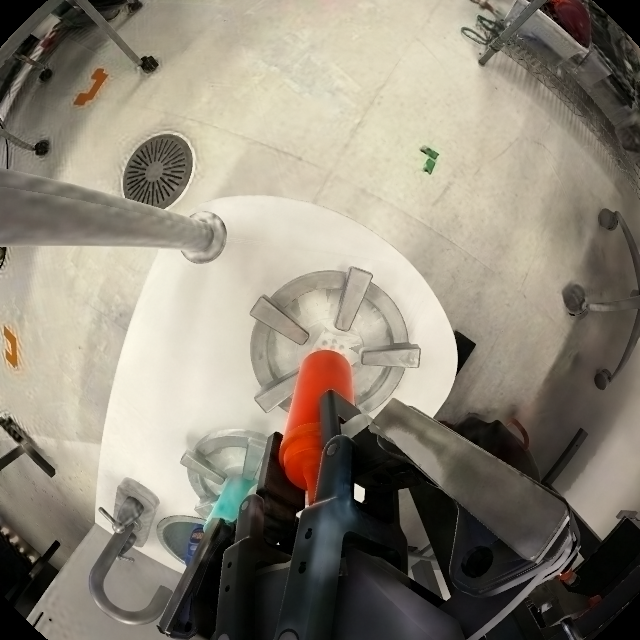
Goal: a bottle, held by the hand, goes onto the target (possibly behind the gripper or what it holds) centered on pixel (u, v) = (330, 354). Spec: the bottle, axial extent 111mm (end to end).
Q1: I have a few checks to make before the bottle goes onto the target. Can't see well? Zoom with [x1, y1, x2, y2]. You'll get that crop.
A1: [250, 310, 410, 470]
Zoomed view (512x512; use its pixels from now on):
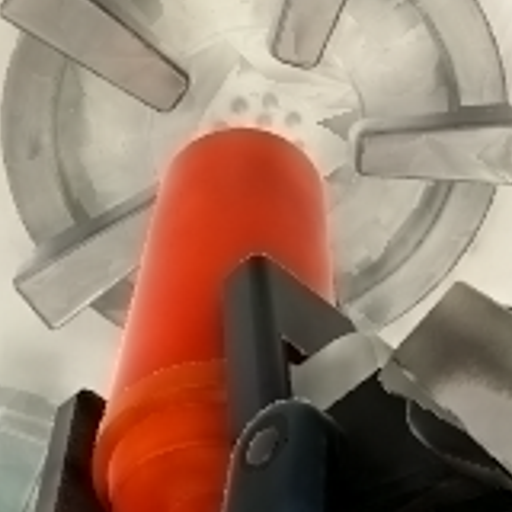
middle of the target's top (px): (257, 141)

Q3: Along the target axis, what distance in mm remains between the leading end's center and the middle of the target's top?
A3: Can't tell exactly at this size: roughly 25 to 50 mm. A closer look would settle it.
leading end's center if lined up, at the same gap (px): (264, 191)
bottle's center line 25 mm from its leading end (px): (239, 261)
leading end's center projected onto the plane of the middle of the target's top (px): (238, 150)
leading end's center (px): (241, 201)

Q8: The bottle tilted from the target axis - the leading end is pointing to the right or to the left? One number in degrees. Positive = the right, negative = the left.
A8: 3
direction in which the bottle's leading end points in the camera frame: [0.03, -0.29, 0.96]

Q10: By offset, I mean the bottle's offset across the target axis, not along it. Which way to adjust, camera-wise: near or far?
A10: Near.

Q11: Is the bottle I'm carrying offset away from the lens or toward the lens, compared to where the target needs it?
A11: It's offset away from the lens.

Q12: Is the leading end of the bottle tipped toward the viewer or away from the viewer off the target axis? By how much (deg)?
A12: toward, 6°

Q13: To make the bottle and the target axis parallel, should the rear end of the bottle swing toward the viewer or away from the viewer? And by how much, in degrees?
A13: toward, 6°
